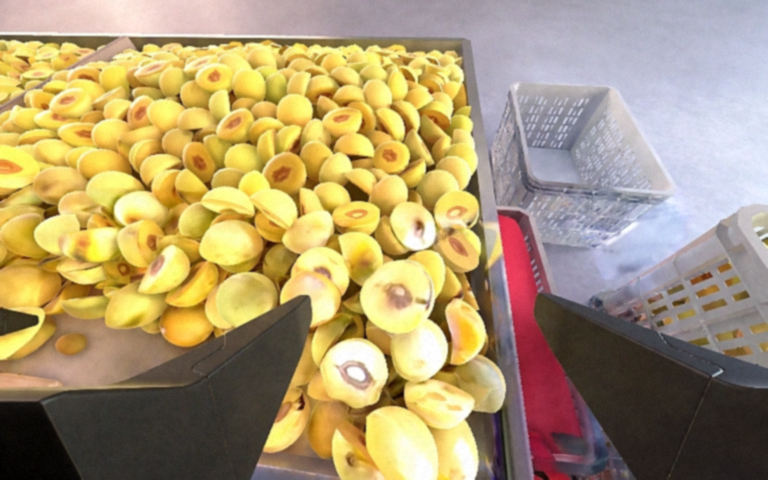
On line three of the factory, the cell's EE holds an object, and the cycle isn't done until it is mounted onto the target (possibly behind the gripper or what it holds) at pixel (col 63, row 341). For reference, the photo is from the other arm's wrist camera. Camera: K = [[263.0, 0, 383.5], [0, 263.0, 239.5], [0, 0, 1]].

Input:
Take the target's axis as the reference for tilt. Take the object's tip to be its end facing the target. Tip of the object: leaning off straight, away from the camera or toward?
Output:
Toward
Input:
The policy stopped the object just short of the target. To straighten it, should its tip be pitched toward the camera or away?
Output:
Its tip should be pitched away from the camera.
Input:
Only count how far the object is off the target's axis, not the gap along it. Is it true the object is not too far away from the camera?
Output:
Yes
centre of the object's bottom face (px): (19, 332)
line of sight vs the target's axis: 52°
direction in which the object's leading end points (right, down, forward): [0.27, 0.57, 0.77]
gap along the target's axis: 55.7 mm
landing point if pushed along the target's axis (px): (67, 342)
